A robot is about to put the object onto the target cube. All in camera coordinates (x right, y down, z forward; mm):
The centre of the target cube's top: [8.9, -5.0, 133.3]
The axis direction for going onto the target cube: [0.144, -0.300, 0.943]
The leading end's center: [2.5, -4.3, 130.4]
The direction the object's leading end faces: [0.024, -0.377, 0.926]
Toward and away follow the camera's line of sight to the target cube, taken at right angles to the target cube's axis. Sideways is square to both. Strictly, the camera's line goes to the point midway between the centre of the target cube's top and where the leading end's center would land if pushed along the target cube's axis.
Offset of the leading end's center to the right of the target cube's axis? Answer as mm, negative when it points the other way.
-5.6

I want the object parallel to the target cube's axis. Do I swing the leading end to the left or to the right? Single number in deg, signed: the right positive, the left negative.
8

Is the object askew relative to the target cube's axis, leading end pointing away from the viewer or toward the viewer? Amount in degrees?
2° toward
